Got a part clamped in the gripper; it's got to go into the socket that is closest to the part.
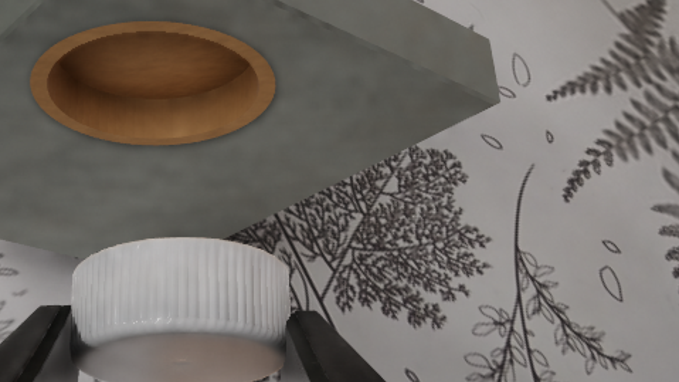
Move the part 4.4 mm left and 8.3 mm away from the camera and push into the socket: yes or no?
No. That move goes the wrong way. Move the part 4.4 mm left and 8.3 mm toward the camera. Then guide it straight in.
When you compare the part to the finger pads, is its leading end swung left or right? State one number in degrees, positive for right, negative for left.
0.1
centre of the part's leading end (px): x=181, y=279
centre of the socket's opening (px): x=153, y=89
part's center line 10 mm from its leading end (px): x=181, y=343
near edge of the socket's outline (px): x=152, y=31
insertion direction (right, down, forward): [-0.02, -0.88, 0.48]
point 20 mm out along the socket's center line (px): x=152, y=206
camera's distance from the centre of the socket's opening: 15.8 cm
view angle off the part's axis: 69.2°
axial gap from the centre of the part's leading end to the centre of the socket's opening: 28.4 mm
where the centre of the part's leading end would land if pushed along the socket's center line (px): x=180, y=115
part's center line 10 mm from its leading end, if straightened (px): x=181, y=344
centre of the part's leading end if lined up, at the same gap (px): x=151, y=259
